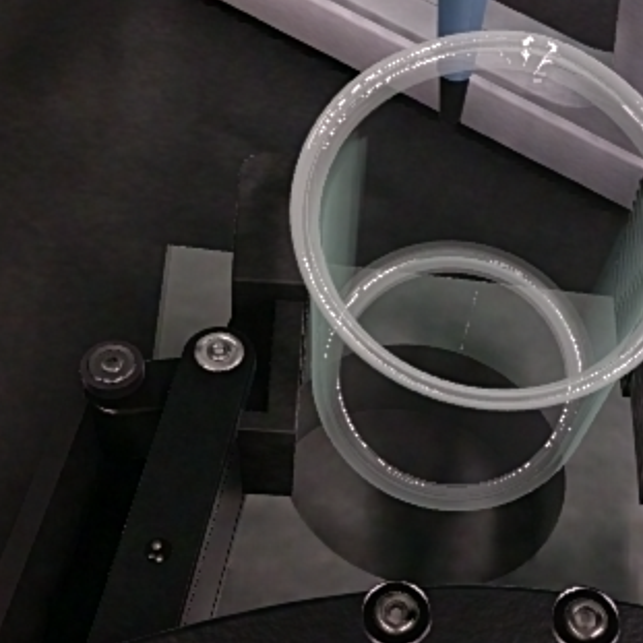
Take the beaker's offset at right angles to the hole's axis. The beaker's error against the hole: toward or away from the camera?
Away

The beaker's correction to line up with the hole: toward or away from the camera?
Toward

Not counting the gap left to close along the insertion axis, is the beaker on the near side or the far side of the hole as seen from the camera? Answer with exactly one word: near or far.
far

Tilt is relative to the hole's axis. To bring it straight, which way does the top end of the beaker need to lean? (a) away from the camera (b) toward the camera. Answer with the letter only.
a

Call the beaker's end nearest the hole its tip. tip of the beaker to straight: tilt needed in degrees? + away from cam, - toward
-20°

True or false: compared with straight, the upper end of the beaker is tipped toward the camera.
True
